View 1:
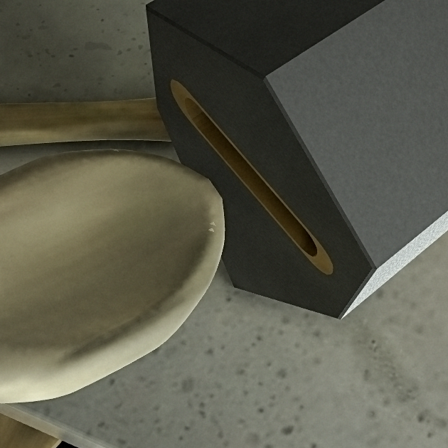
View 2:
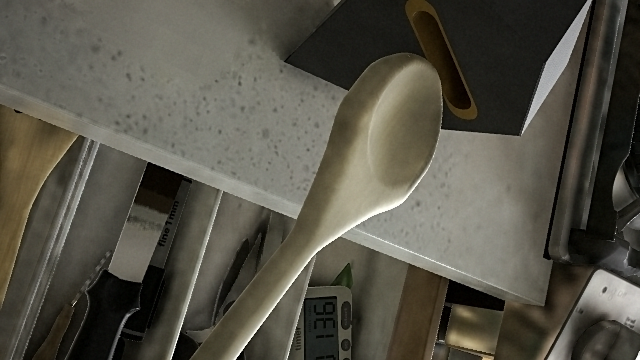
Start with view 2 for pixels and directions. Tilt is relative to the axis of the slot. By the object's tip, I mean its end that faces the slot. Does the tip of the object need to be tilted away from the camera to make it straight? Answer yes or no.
no

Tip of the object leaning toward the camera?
No

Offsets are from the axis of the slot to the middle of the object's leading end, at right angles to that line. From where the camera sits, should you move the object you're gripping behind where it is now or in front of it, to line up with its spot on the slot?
Behind
